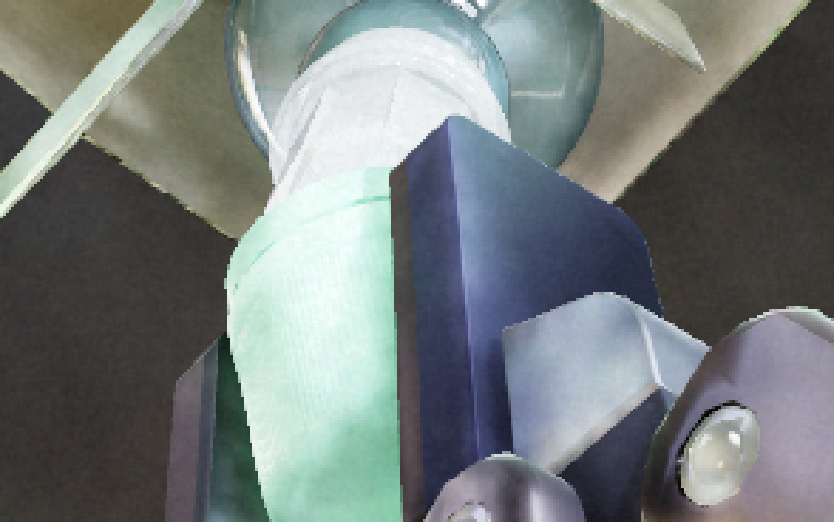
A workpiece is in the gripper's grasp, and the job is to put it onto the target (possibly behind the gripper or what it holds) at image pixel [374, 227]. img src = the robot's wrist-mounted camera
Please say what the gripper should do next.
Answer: Tilt the workpiece's back end 21° left and 25° towards the camera, pivoting on its leading end. Then slide it straight on.

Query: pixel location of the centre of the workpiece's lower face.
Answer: [367, 264]

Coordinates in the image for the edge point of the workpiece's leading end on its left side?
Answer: [225, 273]

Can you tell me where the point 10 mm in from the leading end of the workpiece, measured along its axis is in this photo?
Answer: [391, 355]

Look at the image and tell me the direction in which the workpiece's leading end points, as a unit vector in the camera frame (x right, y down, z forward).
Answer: [-0.21, -0.67, 0.71]

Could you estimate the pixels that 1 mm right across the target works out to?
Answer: 10.8

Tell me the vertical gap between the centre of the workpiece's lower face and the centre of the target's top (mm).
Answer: 8.3

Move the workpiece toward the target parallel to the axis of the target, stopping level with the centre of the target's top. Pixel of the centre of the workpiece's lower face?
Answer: [374, 230]

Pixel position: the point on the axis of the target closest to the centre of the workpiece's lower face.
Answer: [367, 260]

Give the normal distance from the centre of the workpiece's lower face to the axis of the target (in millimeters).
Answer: 0.3
